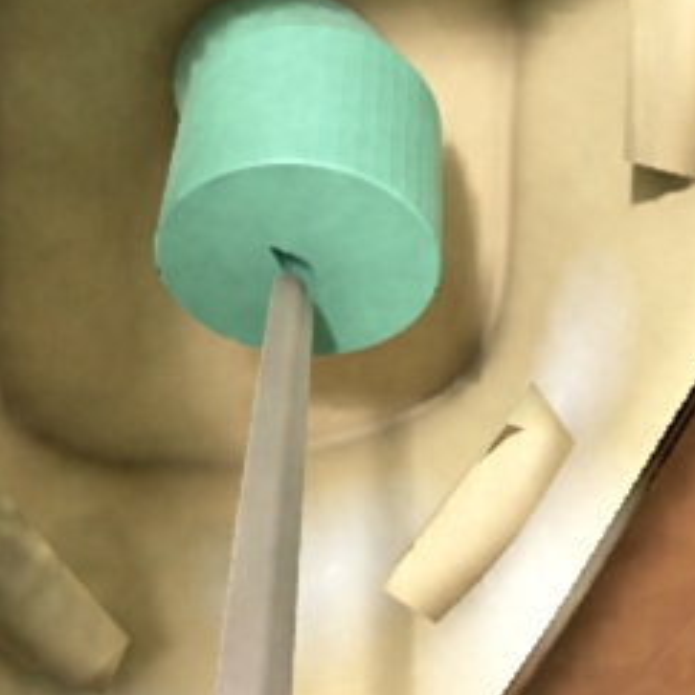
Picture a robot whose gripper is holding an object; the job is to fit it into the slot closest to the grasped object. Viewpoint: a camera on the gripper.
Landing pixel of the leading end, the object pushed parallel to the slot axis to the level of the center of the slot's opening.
(296, 275)
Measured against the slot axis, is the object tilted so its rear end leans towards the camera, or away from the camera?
towards
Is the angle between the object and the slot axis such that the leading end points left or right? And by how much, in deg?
left, 1 degree
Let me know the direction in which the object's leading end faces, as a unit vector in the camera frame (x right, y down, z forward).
[0.06, -0.62, 0.78]
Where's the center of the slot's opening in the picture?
(296, 267)
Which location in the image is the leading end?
(296, 280)
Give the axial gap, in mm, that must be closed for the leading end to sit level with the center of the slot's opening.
1.2 mm
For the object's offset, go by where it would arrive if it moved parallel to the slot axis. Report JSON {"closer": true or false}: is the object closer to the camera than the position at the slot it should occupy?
{"closer": false}
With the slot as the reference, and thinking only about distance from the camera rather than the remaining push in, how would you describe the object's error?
Further from the camera than the target
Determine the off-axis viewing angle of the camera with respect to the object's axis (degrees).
30 degrees
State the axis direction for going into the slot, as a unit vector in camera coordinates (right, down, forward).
[0.09, -0.83, 0.55]
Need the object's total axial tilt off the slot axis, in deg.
18 degrees
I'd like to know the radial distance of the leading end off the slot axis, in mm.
1.9 mm
